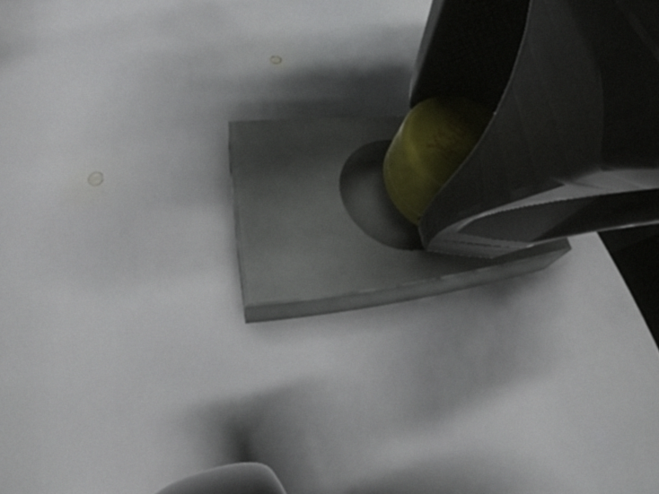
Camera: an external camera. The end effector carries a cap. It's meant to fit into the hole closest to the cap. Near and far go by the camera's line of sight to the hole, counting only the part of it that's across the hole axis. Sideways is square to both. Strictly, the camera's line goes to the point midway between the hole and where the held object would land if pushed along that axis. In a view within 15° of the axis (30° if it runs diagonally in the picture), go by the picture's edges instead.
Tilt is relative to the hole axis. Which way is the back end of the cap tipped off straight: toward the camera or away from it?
The back end is tipped toward the camera.
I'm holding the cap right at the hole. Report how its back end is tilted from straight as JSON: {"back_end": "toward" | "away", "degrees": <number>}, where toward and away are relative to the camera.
{"back_end": "toward", "degrees": 3.8}
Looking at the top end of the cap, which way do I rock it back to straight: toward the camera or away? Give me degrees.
Away from the camera, 3.8°
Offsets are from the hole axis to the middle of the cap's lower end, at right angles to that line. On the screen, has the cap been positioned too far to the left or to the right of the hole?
It has been positioned too far to the right.
